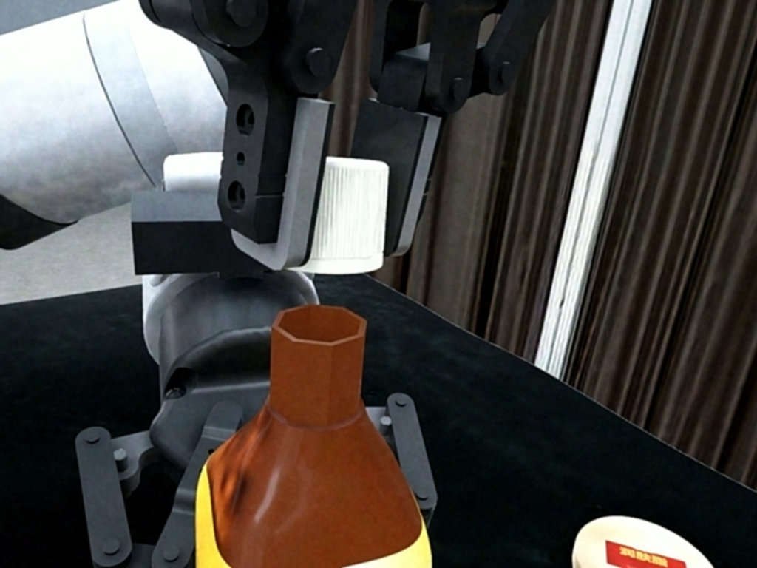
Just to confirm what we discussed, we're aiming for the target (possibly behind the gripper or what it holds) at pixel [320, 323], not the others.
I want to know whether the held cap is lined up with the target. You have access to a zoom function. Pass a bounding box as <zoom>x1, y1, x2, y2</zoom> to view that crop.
<zoom>210, 120, 490, 400</zoom>
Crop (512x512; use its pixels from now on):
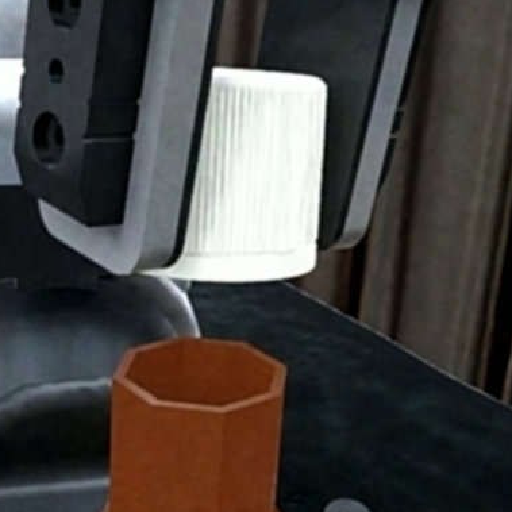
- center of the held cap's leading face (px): [209, 258]
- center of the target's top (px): [201, 371]
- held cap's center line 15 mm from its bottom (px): [214, 149]
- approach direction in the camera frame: [-0.09, 0.93, 0.36]
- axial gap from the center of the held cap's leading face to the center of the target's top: 11.9 mm
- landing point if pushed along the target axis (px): [204, 337]
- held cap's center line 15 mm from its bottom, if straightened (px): [215, 152]

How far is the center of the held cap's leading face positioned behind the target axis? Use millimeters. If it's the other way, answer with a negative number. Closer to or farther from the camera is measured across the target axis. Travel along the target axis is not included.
11.1

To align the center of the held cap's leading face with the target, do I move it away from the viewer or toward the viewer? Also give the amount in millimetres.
11.1 mm toward

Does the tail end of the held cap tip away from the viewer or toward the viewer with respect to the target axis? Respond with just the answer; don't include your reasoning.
away

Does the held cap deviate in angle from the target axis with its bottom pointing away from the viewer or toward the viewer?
toward

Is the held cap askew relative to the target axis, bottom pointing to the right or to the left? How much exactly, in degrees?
1° right
